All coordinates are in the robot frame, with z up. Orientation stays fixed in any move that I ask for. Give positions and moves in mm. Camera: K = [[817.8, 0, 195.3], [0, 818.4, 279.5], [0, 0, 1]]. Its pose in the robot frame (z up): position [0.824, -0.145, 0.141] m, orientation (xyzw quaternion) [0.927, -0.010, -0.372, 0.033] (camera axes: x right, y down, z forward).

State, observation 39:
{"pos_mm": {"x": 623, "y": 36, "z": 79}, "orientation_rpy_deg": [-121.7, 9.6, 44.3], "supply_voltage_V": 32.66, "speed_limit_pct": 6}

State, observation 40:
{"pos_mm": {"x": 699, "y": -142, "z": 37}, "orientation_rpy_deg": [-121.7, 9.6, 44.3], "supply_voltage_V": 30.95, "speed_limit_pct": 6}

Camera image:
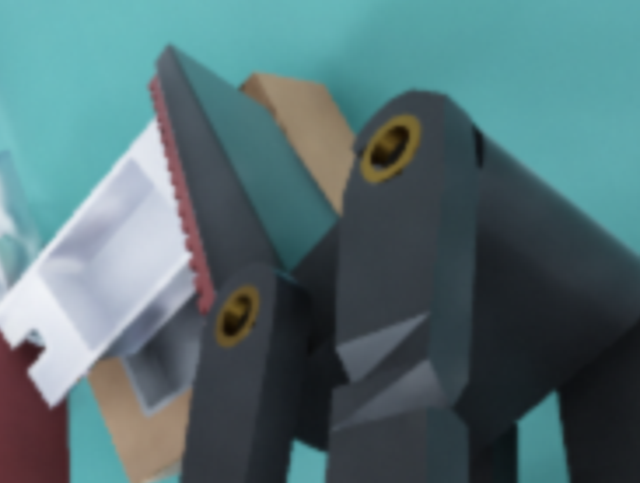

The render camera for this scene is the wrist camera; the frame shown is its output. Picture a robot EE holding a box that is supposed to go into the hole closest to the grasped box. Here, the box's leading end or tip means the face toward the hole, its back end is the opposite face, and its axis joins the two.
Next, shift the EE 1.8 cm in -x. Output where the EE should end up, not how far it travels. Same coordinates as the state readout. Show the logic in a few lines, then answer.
Now at {"x": 699, "y": -142, "z": 37}
Move by {"x": -18, "y": 0, "z": 0}
x: 699 - 18 = 681
y: -142 + 0 = -142
z: 37 + 0 = 37
=> {"x": 681, "y": -142, "z": 37}
